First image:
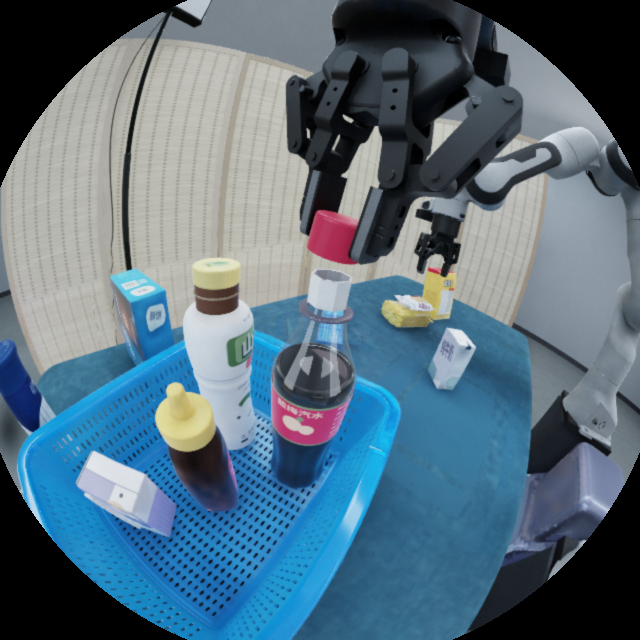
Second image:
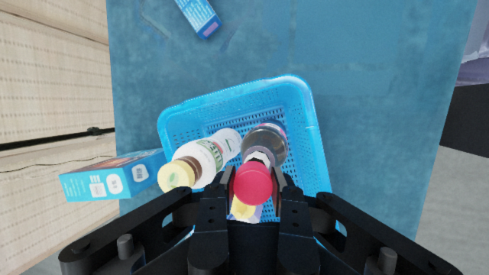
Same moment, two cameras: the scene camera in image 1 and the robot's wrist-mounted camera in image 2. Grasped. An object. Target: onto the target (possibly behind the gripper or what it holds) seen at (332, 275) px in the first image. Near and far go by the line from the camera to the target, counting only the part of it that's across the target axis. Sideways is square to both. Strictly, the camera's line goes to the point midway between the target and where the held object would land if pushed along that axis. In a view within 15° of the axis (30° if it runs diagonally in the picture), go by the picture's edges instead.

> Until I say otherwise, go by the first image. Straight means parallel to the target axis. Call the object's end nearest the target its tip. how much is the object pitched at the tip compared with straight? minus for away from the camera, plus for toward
-5.1°
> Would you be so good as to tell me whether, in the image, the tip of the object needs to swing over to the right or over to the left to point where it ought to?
It needs to swing 7.7° over to the right.
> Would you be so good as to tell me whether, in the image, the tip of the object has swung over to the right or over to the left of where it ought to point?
It has swung 7.7° over to the left.
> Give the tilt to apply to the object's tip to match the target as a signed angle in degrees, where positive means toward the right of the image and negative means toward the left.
+7.7°
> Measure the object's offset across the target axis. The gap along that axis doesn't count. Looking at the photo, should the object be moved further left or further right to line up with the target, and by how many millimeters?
Further right, 1.9 mm
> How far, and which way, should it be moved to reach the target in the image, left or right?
1.9 mm right
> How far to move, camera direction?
3.0 mm away from the camera.
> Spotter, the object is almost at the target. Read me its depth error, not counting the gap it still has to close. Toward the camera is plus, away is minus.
+3.0 mm
